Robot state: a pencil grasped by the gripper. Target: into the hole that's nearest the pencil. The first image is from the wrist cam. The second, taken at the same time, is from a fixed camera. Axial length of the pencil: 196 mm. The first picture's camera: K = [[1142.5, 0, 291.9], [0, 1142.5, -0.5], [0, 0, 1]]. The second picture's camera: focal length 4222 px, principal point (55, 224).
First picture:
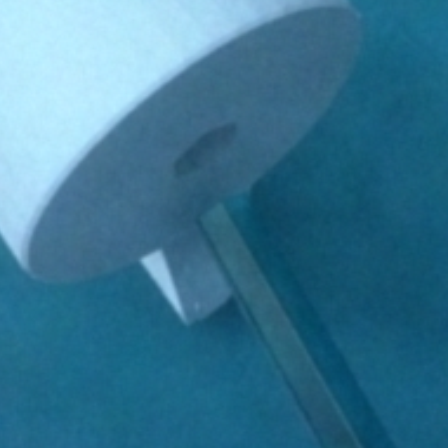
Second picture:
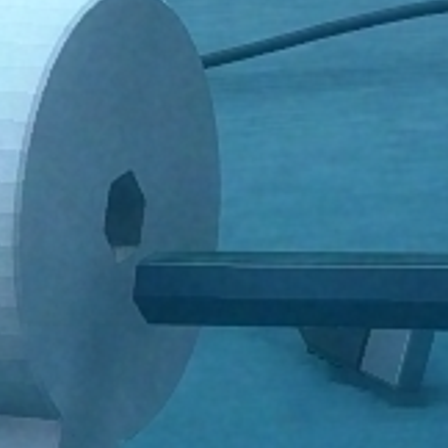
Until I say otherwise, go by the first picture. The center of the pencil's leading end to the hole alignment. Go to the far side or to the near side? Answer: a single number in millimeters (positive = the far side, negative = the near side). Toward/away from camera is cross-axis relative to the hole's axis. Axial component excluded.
-7.6
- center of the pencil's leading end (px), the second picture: (151, 287)
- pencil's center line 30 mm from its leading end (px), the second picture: (385, 290)
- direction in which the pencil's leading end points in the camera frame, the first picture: [-0.50, -0.75, 0.44]
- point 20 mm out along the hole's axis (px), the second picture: (287, 226)
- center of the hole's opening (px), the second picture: (124, 215)
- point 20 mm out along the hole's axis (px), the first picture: (302, 274)
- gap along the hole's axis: 5.2 mm
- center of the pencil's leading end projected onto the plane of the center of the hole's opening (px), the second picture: (109, 284)
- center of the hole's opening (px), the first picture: (205, 150)
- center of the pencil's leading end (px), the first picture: (221, 210)
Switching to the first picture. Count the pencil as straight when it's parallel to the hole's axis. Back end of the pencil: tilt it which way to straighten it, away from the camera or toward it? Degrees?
Away from the camera, 3°
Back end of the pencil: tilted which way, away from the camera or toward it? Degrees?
Toward the camera, 3°
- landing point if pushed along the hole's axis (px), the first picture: (198, 180)
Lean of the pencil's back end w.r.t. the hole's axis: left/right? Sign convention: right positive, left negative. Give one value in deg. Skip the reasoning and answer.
-7
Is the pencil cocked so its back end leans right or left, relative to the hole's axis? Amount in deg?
left, 7°
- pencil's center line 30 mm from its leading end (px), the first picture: (339, 418)
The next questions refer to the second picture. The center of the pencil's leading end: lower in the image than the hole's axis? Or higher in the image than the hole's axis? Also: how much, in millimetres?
lower, 7.8 mm
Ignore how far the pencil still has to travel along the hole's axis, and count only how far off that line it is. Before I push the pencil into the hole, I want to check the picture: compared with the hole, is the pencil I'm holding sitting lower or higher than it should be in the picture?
lower
